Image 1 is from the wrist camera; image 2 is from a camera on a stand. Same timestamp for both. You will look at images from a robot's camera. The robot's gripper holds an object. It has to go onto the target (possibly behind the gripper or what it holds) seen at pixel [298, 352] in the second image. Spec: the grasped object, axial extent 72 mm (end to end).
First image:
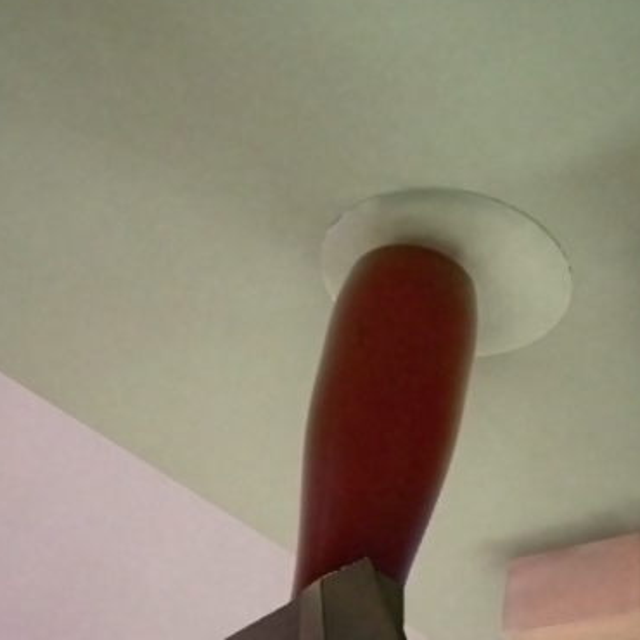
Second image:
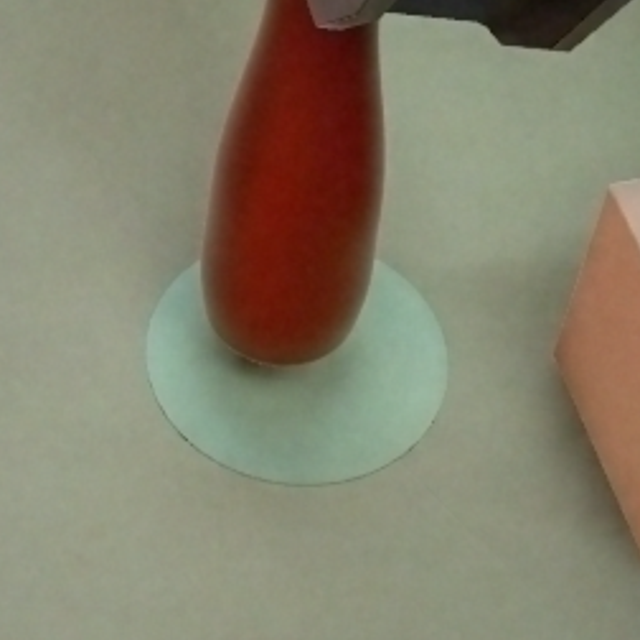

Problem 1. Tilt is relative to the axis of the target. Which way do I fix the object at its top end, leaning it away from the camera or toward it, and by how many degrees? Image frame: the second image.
Toward the camera, 2°
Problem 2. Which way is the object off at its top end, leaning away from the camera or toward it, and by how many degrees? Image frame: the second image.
Away from the camera, 2°
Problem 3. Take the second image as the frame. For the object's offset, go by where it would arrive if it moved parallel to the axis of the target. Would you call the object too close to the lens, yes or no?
No
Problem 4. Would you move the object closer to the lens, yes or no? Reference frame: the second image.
Yes
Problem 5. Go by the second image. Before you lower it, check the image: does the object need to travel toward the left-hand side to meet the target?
No
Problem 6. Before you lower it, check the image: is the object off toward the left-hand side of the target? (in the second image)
Yes
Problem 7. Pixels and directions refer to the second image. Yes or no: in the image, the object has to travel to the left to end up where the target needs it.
No
